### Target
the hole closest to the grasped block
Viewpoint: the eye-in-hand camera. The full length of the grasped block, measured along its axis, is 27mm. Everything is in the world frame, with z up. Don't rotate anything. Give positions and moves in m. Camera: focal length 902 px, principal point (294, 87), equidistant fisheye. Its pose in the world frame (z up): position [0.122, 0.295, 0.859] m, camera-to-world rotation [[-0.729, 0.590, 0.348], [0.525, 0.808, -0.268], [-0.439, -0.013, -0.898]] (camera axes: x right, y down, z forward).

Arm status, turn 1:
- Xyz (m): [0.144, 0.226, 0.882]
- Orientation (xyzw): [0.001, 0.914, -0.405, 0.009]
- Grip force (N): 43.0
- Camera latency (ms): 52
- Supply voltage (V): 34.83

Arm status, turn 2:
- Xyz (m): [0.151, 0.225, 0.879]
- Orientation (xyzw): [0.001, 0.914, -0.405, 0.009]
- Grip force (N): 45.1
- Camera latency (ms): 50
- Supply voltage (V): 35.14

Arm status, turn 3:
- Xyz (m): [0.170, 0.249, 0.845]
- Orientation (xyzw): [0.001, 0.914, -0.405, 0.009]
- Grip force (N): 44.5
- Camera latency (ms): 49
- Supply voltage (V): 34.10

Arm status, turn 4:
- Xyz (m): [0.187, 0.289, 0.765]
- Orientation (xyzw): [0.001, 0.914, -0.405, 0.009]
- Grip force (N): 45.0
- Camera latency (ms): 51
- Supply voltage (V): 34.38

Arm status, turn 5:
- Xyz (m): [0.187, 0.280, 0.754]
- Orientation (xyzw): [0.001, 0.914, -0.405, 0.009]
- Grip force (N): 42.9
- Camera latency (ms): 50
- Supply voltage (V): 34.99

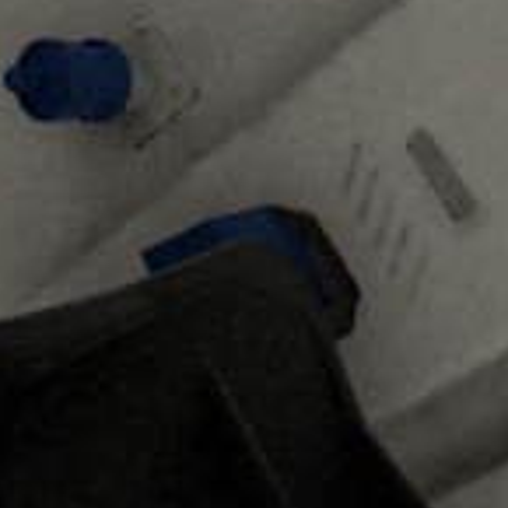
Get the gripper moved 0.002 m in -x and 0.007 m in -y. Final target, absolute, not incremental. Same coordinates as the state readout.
[0.185, 0.273, 0.754]

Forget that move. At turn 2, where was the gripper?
[0.151, 0.225, 0.879]

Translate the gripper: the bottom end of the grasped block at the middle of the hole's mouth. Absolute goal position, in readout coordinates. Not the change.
[0.187, 0.281, 0.753]
